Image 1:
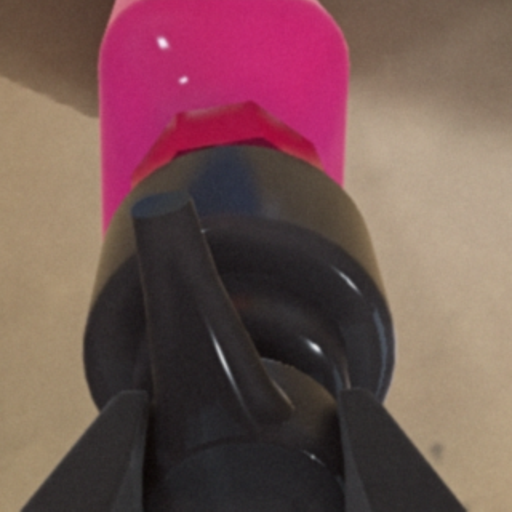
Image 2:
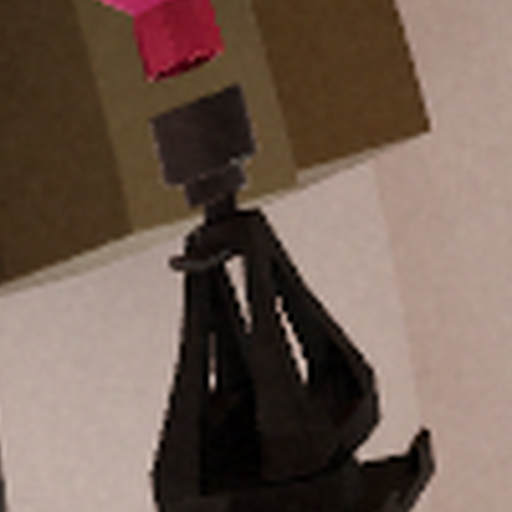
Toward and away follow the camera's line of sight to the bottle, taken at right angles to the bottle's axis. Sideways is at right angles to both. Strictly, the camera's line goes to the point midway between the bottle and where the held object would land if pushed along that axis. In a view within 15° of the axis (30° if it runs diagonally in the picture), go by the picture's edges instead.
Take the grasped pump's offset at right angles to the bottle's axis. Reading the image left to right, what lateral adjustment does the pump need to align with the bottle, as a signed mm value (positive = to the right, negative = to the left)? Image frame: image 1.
+1 mm
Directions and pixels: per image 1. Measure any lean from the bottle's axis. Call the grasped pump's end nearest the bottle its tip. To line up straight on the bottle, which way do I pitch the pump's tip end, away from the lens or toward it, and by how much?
Away from the lens, 4.2°
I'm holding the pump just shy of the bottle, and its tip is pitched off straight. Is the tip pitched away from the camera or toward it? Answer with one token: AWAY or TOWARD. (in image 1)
TOWARD
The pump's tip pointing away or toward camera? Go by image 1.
toward
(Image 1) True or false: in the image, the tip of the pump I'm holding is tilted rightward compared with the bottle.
True
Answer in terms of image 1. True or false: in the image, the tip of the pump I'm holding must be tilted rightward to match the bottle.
False
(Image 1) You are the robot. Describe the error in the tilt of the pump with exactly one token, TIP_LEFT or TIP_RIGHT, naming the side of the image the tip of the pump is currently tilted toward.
TIP_RIGHT
